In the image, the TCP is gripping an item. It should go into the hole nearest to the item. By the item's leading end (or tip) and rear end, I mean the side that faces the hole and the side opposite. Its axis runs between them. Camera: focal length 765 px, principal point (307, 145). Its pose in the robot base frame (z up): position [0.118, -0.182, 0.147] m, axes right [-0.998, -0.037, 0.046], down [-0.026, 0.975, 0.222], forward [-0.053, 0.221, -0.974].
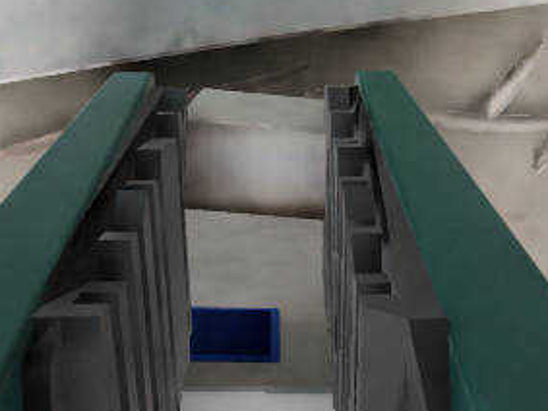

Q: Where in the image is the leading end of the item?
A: (263, 194)
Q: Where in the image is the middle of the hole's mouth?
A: (186, 332)
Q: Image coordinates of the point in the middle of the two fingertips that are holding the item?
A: (256, 182)
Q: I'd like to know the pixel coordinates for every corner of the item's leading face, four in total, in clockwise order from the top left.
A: (195, 169), (347, 181), (340, 223), (169, 209)
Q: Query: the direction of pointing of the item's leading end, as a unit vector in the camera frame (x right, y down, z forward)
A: [-0.03, 0.93, 0.36]
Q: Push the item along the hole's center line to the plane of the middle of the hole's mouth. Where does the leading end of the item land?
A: (259, 335)
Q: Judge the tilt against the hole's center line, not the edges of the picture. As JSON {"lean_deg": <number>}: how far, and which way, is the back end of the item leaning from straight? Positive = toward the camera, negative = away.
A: {"lean_deg": 8}
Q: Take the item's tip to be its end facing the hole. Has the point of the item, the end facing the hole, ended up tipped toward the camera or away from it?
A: Away from it
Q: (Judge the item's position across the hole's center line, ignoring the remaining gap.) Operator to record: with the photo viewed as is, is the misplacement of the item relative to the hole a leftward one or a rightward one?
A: Rightward
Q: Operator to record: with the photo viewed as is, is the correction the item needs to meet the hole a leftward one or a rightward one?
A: Leftward
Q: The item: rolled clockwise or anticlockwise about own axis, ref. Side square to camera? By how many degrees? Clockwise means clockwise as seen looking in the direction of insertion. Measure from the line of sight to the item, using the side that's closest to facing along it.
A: clockwise, 10°
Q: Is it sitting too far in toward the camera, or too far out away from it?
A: Too far in toward the camera
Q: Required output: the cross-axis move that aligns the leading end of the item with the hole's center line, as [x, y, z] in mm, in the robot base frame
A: [8.5, 0.0, -0.6]
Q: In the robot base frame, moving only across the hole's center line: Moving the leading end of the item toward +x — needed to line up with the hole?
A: yes
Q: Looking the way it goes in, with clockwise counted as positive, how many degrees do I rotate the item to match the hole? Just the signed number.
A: -9
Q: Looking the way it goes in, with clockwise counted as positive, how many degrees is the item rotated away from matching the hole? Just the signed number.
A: +9
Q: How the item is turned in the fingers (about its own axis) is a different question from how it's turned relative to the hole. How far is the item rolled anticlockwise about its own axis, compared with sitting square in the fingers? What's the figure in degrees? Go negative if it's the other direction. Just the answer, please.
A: -10
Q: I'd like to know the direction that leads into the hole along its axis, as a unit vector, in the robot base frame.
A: [0.00, 1.00, 0.00]
